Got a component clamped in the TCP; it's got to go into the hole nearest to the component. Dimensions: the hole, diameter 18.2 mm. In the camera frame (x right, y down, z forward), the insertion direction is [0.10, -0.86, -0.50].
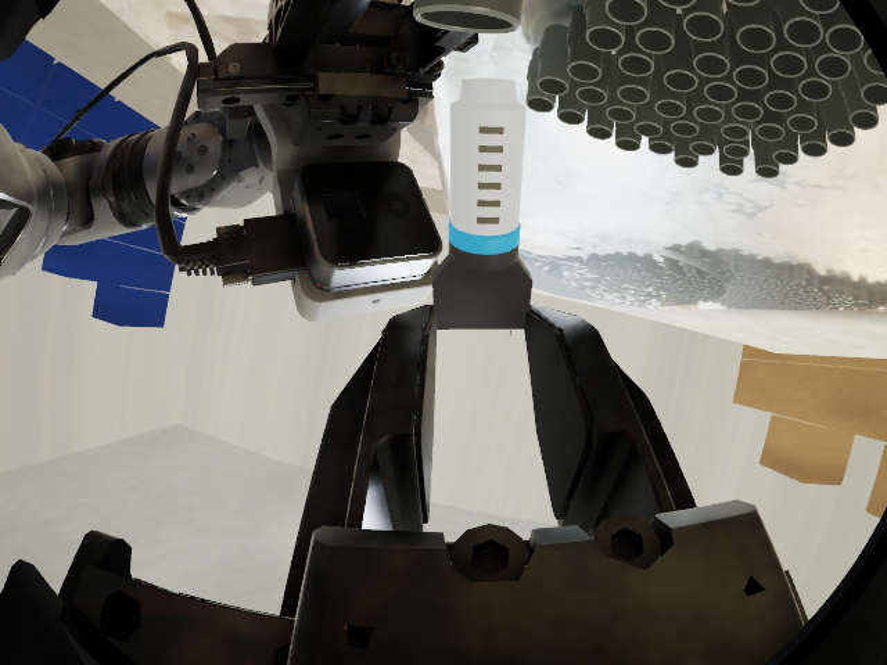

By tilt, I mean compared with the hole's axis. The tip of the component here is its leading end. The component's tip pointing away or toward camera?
toward

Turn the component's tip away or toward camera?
away

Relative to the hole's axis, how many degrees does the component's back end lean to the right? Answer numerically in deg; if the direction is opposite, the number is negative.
6

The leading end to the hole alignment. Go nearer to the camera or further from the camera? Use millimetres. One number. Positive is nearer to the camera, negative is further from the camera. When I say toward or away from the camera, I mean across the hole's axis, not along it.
-3.8

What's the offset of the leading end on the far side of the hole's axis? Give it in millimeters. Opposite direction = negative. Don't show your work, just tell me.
-3.8

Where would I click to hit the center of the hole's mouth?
x=466, y=22

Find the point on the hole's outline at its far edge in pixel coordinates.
x=466, y=31

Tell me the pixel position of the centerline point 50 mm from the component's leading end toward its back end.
x=481, y=298

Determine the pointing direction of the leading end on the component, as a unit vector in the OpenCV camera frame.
[-0.01, -0.78, -0.63]

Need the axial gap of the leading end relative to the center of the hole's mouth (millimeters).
11.9 mm

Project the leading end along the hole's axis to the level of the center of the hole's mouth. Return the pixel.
x=495, y=21

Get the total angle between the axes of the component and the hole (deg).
11 degrees
